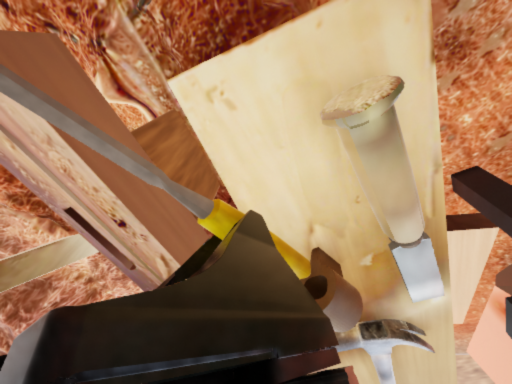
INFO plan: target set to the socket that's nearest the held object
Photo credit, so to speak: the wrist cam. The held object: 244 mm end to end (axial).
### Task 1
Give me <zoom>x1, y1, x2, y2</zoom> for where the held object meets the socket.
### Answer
<zoom>240, 230, 340, 330</zoom>
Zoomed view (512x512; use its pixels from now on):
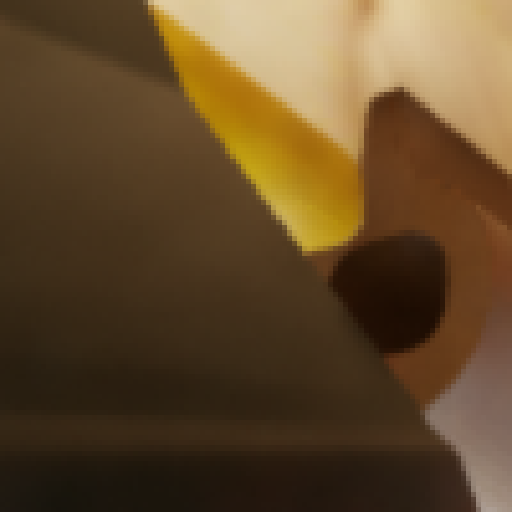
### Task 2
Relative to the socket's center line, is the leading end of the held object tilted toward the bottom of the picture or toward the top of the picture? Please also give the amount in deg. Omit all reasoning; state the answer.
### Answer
up, 3 deg
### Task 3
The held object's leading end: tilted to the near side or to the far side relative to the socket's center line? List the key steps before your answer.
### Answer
If it were straight, the held object would be seen about 50° from end-on
It's seen about 35° from end-on
Its tail end leans 50 - 35 = 15° to the near side, so its leading end points to the far side
Answer: far side
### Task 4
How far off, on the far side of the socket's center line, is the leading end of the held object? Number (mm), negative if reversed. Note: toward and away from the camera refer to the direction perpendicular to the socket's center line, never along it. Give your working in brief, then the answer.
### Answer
Leading end at (320, 210), socket at (383, 295)
Gap along the axis ≈ 12.9 mm
Pushed straight in, it lands at (367, 245)
Its miss has a component of 39.4 px to the far side
Scale that way ≈ 4.27 px/mm
Offset = 39.4 / 4.27 = 9.2 mm
Answer: 9.2
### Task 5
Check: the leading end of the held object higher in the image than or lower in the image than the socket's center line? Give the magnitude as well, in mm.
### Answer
higher, 5.4 mm
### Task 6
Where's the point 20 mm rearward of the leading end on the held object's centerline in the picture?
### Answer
(257, 170)
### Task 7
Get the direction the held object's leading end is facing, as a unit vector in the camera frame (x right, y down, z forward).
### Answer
[0.64, 0.53, 0.56]
